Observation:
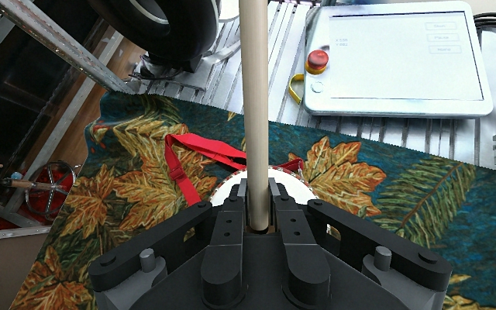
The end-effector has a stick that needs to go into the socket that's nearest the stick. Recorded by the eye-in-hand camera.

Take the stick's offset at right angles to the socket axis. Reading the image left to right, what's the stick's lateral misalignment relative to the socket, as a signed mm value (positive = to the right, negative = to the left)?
+2.1 mm
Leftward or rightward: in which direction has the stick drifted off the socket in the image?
Rightward
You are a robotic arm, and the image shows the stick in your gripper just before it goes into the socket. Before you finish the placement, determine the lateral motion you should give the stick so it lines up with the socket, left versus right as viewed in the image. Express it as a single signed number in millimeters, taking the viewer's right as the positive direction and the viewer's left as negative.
-2.1 mm
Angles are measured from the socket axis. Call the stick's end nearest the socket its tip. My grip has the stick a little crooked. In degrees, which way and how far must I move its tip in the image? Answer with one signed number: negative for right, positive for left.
-5.5°
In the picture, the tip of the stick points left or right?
left
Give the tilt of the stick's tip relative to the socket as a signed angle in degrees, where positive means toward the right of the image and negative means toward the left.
-5.5°
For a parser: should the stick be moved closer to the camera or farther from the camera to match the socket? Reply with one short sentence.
It should be moved closer to the camera.
